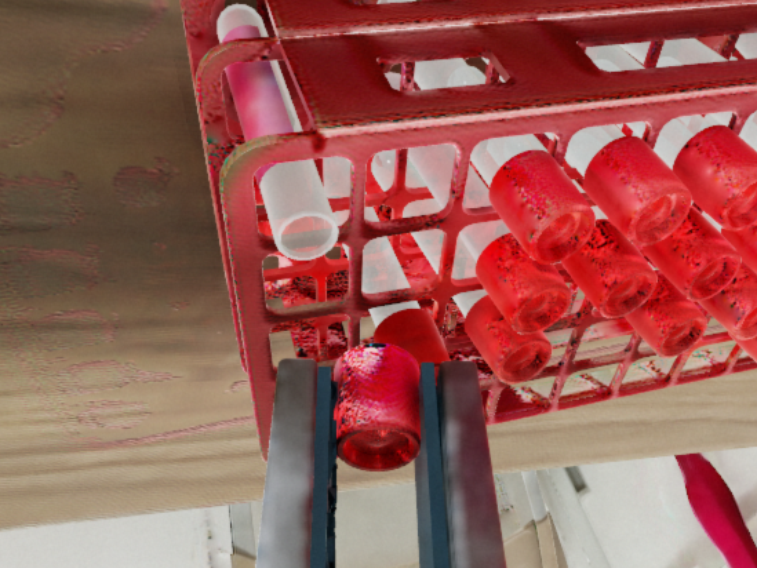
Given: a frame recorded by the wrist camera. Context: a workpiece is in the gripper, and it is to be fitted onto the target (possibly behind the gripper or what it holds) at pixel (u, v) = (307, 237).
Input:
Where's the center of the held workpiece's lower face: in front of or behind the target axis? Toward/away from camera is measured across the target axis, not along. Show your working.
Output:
Leading end at (376, 370), target at (307, 237)
Gap along the axis ≈ 24.3 mm
Pushed straight on, it lands at (343, 270)
Its miss has a component of 42.3 px away from the viewer
Scale that way ≈ 4.02 px/mm
Offset = 42.3 / 4.02 = 10.5 mm
Final answer: Behind
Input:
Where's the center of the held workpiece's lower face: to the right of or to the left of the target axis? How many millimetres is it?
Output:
Right, 4.2 mm
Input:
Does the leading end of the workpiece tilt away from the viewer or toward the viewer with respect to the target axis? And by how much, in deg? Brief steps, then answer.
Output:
Leading end at (376, 370)
10 mm back along its center line: (377, 417)
If it were straight, that would be at (392, 416)
The difference has a component of 2.5 px toward the viewer
At about 3.32 px/mm, that's 2.5 / 3.32 = 0.8 mm
Its rear end leans asin(0.8 / 10) = 5° that way, so its leading end points away from the viewer
Final answer: Away, 5°
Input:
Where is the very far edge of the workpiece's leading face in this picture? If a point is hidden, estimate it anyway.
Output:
(384, 395)
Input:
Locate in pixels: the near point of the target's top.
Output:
(299, 213)
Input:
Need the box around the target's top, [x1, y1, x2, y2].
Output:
[275, 211, 339, 261]
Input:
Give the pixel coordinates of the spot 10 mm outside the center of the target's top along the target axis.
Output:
(320, 277)
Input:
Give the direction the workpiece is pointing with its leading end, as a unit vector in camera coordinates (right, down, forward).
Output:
[-0.06, -0.80, 0.60]
